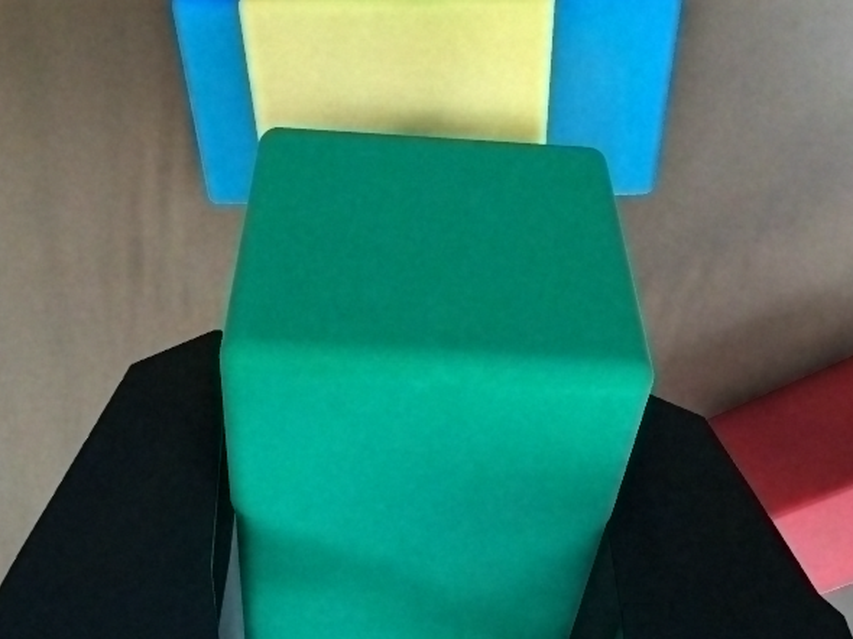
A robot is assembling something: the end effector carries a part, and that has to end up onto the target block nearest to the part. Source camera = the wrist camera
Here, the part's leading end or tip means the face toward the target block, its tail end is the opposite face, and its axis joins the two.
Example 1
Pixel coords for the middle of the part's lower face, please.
[411, 384]
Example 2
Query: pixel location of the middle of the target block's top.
[407, 268]
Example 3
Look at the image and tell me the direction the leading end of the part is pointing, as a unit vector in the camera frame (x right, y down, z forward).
[-0.01, -0.72, 0.70]
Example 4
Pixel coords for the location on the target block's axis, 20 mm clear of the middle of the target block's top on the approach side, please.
[407, 393]
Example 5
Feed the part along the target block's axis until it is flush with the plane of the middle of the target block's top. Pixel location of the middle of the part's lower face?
[411, 307]
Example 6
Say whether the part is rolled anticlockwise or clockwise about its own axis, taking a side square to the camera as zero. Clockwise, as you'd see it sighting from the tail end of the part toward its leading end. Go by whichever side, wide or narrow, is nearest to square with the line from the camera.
Clockwise
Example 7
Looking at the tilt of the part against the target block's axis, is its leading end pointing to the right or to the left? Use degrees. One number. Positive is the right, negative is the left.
0
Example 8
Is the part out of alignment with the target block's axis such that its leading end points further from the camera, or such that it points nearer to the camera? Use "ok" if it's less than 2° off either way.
ok
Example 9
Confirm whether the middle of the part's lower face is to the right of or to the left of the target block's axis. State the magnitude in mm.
Right, 0.4 mm
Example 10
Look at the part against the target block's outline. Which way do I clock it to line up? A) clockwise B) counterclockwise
B
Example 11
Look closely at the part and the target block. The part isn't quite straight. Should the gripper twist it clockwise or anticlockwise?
anticlockwise
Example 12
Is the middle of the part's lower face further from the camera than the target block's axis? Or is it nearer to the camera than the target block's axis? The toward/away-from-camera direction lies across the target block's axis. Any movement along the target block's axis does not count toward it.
Further
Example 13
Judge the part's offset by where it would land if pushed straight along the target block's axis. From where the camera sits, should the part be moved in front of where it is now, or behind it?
in front
